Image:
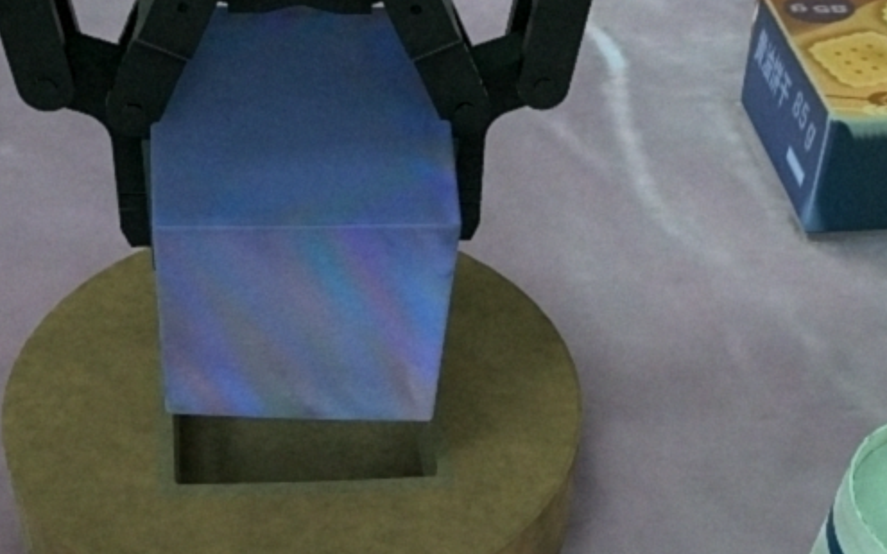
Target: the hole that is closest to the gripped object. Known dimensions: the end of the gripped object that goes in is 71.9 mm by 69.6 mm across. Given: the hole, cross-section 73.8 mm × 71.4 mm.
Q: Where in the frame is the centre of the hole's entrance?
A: x=300, y=388
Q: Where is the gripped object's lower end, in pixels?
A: x=299, y=306
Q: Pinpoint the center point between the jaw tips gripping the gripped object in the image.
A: x=303, y=240
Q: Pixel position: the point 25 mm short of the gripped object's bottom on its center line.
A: x=299, y=250
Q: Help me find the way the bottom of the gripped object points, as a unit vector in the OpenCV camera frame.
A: [-0.15, 0.54, 0.83]
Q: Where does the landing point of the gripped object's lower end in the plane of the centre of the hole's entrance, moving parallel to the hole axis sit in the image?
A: x=302, y=398
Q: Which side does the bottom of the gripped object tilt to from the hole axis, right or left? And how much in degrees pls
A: 1 degree left
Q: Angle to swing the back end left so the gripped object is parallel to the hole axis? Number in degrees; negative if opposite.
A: 1
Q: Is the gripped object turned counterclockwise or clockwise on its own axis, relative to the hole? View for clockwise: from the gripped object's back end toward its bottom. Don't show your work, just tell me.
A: Clockwise
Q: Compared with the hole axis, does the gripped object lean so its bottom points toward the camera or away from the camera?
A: Away
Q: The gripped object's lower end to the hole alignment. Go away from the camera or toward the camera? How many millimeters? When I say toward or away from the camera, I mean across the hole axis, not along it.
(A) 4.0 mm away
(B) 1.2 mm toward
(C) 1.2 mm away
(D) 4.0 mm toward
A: A
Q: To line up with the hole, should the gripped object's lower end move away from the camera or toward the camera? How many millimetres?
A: 4.0 mm away
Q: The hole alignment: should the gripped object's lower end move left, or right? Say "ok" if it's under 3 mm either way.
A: ok
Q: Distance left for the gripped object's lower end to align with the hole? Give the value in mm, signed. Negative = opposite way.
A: 0.5
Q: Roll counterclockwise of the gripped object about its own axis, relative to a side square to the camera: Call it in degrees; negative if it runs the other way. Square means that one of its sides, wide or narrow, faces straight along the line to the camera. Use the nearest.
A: -1
